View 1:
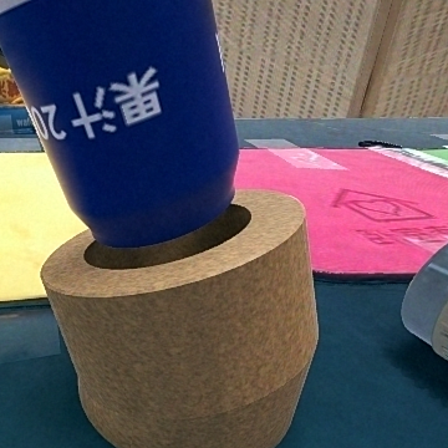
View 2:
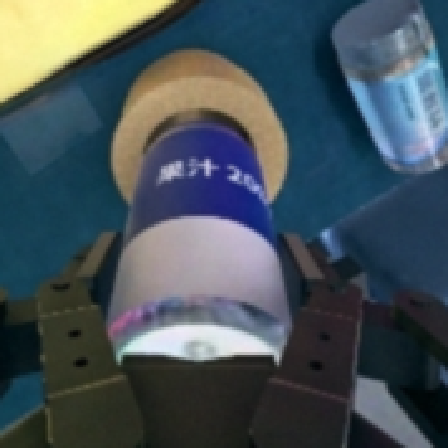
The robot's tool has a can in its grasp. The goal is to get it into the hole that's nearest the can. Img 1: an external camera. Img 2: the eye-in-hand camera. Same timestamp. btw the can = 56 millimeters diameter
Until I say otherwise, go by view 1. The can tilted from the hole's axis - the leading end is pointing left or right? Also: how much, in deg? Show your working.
Leading end at (160, 207)
50 mm back along its center line: (110, 45)
If it were straight, that would be at (120, 41)
The difference has a component of 9.6 px left
At about 3.6 px/mm, that's 9.6 / 3.6 = 2.7 mm
Its back end leans asin(2.7 / 50) = 3° that way, so its leading end points right
So: Right, 3°
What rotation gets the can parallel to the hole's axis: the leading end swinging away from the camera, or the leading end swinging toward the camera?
Toward
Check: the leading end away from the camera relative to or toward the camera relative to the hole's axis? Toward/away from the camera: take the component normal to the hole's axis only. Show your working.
View 1: leading end at (160, 207), hole at (164, 232)
View 2: leading end at (200, 165), hole at (199, 162)
Let g be the gap along the axis, d the offset away from view 1's camera, and s the offset to the right in view 1
s ≈ 0.7 mm
In view 1 it looks 8.4 mm out along the axis: 0.95 g + 0.3 d = 8.4
In view 2 it looks 1.1 mm out along the axis: 0.43 g - 0.89 d - 0.17 s = 1.1
Solving: g = 8.0 mm, d = 2.5 mm
So: Away
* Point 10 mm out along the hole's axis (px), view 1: (157, 203)
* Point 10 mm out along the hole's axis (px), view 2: (199, 171)
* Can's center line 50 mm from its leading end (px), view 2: (199, 242)
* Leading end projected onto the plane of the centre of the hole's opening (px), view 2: (199, 157)
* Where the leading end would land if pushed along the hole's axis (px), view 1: (165, 229)
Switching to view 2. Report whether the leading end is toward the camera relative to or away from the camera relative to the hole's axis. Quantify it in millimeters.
Toward, 2.6 mm
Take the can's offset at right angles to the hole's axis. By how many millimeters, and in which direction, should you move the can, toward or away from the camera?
2.6 mm away from the camera
